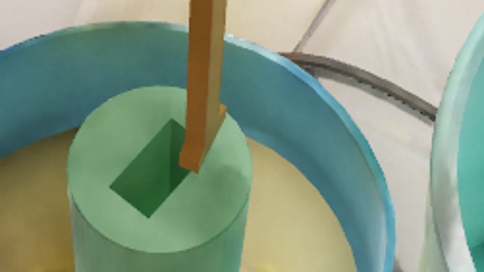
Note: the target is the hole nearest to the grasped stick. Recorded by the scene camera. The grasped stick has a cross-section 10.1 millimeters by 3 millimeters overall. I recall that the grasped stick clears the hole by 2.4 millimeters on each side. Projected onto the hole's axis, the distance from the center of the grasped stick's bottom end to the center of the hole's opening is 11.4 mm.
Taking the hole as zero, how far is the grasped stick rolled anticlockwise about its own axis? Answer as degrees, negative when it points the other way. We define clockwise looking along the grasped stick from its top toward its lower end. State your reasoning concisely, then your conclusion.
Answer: Across its lower end, its midline runs from (192, 137) to (212, 145)
Matched to the hole, that would run from (194, 135) to (210, 147)
So it's rolled about 15° anticlockwise
Answer: 15
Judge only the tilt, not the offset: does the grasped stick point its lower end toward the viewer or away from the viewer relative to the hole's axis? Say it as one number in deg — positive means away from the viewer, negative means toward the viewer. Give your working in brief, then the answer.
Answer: If it were straight, the grasped stick would be seen about 25° from end-on
It's seen about 26° from end-on
Its top leans 26 - 25 = 1° away from the viewer, so its lower end points toward the viewer
Answer: -1
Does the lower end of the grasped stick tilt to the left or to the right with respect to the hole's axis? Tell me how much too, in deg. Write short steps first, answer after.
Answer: Lower end at (202, 141)
30 mm back along its center line: (208, 38)
If it were straight, that would be at (210, 40)
The difference has a component of 1.6 px to the left
At about 7.88 px/mm, that's 1.6 / 7.88 = 0.2 mm
Its top leans asin(0.2 / 30) = 0° that way
Answer: 0 degrees
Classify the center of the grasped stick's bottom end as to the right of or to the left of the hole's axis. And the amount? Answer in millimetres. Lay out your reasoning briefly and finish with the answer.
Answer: Lower end at (202, 141), hole at (160, 167)
Gap along the axis ≈ 11.4 mm
Pushed straight in, it lands at (200, 174)
Its miss has a component of 40.3 px to the right
Scale that way ≈ 6.74 px/mm
Offset = 40.3 / 6.74 = 6.0 mm
Answer: 6.0 mm right
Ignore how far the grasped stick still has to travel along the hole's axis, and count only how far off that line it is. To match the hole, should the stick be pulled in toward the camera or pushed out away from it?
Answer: Pushed out
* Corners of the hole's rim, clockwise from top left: (171, 117), (212, 147), (148, 219), (107, 187)
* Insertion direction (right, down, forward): [-0.04, 0.43, 0.90]
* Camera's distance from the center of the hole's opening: 26.0 cm
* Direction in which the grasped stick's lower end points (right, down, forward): [-0.03, 0.44, 0.90]
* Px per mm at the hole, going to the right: 6.7
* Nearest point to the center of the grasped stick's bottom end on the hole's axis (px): (160, 134)
